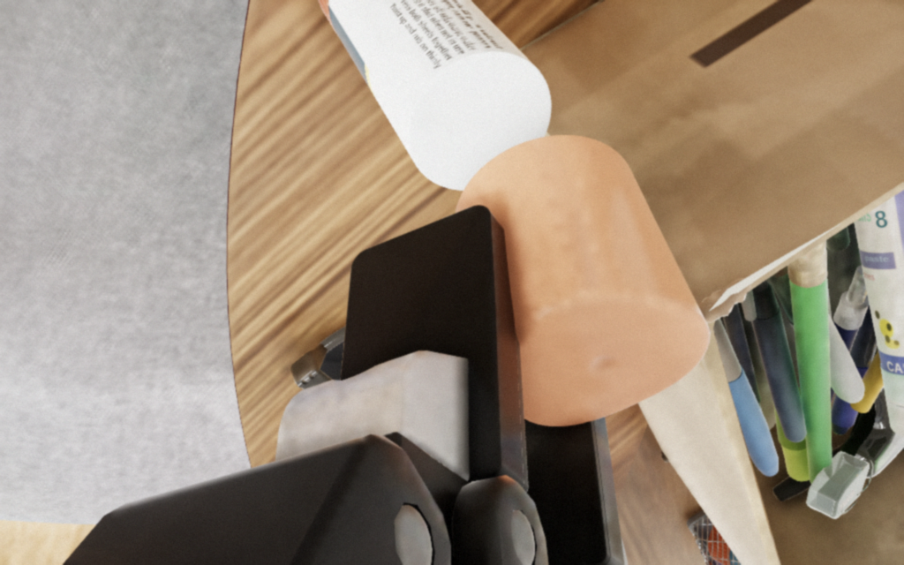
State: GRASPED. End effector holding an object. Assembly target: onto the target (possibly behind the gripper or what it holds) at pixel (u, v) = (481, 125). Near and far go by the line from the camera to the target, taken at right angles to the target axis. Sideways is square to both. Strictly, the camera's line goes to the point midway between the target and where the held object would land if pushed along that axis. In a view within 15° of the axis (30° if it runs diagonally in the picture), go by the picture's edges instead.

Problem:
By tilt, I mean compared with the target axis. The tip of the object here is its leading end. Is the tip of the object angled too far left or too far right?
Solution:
Too far right
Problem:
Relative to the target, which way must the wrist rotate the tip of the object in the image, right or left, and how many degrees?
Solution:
Left, 11 degrees
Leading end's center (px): (544, 210)
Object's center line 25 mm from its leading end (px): (592, 335)
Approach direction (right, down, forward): [-0.34, -0.61, 0.72]
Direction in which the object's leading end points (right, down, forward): [-0.17, -0.71, 0.68]
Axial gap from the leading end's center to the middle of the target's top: 26.9 mm
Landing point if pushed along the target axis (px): (479, 125)
